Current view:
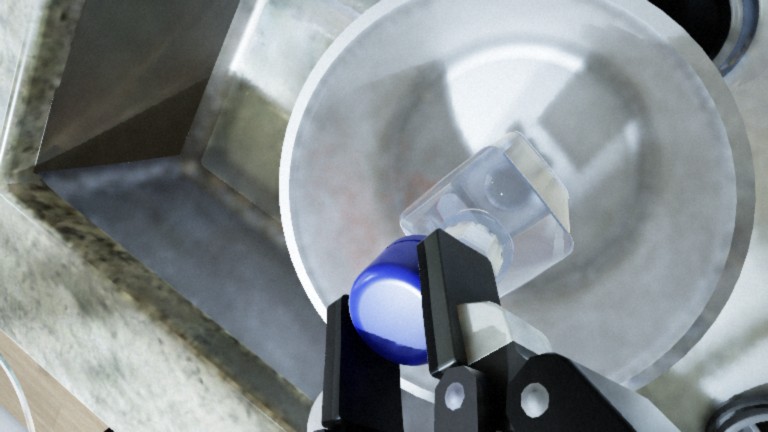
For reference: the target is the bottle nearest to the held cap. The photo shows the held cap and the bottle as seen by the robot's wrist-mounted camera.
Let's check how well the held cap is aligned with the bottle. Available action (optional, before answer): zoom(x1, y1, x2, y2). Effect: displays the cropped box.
zoom(350, 150, 570, 370)
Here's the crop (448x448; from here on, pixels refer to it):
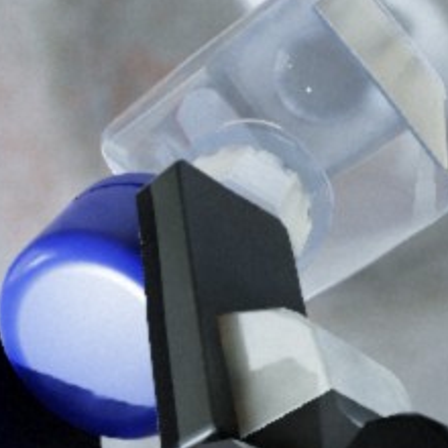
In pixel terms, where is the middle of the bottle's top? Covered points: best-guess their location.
(221, 243)
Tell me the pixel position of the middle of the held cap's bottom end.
(152, 271)
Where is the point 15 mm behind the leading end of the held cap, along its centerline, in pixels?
(113, 320)
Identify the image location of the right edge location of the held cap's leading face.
(257, 290)
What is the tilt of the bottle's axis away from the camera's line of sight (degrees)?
22
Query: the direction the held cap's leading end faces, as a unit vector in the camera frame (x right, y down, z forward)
[0.43, -0.33, 0.84]
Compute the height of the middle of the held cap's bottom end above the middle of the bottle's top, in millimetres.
25.2
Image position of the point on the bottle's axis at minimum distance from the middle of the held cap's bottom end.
(188, 299)
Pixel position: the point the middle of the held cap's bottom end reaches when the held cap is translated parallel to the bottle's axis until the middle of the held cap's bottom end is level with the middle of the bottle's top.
(190, 220)
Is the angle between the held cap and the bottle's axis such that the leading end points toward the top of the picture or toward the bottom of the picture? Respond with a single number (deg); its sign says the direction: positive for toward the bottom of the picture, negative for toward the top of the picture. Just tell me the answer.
-7
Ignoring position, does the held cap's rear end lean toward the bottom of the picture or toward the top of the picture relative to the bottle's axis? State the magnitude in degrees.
7 deg down
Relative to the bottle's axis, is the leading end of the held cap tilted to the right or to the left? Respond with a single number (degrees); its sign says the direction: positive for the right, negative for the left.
6
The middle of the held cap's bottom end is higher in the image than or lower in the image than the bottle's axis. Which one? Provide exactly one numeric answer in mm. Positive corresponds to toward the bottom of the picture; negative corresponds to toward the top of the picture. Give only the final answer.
-3.7
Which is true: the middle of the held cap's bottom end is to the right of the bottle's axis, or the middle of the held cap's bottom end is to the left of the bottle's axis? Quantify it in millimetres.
5.5 mm left
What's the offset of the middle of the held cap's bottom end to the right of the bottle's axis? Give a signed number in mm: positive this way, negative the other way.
-5.5
